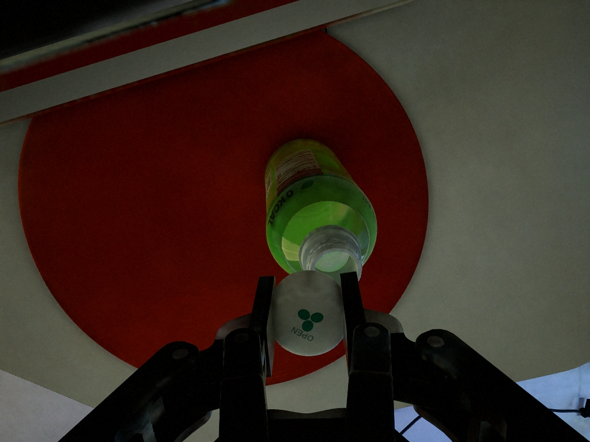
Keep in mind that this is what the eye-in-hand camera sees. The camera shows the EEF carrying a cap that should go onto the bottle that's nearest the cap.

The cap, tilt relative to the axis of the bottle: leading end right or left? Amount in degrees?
5° right
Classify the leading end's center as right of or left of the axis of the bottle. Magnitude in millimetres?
15 mm left
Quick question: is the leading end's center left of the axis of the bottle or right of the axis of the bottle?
Left
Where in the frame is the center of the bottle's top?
(335, 271)
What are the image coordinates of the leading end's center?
(308, 302)
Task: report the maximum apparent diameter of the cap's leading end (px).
72
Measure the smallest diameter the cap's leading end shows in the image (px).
64
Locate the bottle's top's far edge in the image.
(341, 294)
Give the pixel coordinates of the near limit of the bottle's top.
(330, 248)
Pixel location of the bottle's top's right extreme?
(361, 265)
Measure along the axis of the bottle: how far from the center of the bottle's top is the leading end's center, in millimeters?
28 mm
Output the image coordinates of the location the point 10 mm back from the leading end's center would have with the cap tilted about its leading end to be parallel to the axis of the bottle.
(310, 314)
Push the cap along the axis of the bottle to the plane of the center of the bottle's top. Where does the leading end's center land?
(302, 273)
